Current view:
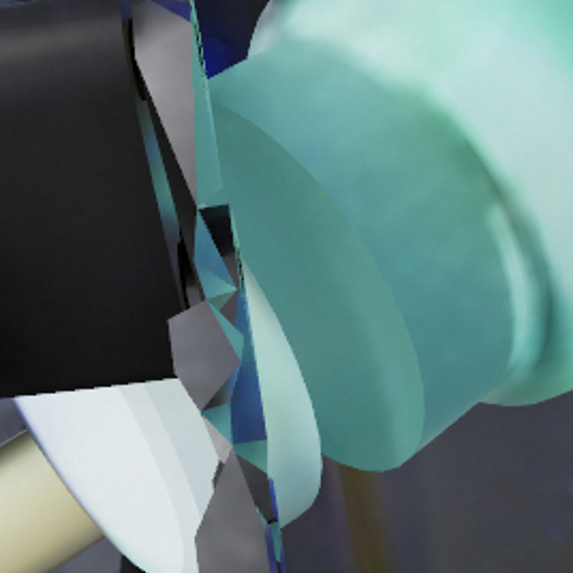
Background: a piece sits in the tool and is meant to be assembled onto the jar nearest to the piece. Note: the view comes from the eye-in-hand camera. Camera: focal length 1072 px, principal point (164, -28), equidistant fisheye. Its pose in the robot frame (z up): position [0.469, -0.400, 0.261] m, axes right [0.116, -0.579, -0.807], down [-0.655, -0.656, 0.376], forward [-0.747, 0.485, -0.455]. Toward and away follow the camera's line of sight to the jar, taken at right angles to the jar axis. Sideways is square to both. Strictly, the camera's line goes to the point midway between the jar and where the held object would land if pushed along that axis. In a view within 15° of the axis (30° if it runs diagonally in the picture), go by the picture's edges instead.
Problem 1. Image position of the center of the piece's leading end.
(168, 323)
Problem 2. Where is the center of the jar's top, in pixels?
(267, 293)
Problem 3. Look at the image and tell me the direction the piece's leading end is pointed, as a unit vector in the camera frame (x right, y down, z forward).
[0.82, -0.34, 0.46]
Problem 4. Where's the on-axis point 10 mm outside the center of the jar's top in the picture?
(209, 330)
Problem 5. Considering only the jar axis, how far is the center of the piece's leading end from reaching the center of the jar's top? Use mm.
11 mm
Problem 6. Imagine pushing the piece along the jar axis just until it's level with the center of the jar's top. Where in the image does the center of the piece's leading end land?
(230, 285)
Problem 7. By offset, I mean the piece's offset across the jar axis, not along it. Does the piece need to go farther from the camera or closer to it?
Closer to the camera, by 10 mm.
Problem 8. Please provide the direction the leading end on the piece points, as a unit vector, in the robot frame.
[-0.03, -0.03, -1.00]
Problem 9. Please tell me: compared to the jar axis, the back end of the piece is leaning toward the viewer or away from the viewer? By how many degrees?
Toward, 1°
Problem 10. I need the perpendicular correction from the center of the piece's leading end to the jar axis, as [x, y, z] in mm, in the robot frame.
[8.3, -6.2, 0.0]
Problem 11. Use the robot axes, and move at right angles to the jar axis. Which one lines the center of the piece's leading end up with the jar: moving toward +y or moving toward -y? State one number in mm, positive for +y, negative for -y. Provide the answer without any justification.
-6
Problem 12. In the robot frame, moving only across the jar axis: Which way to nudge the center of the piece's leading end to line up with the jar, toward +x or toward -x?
+x
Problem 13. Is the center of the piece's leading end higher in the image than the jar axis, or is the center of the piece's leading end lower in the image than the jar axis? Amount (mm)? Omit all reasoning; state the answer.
Higher, 4 mm
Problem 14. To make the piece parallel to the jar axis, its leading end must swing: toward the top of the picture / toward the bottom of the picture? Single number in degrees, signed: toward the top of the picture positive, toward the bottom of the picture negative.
2
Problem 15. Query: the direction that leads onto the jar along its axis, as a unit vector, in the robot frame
[0.00, 0.00, -1.00]
